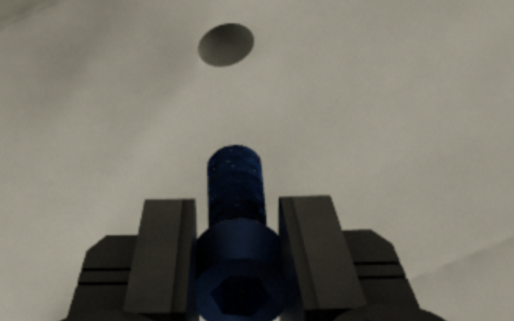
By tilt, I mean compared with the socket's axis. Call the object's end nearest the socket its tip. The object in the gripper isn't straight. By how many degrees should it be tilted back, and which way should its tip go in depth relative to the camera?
15°, tip toward the camera
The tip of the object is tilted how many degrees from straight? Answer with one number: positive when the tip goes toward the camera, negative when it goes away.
-15°
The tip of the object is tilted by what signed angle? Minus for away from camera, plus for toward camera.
-15°
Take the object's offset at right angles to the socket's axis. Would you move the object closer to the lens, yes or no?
Yes
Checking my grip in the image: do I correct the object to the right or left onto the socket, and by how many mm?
Right, 4.7 mm
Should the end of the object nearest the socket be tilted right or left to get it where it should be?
left
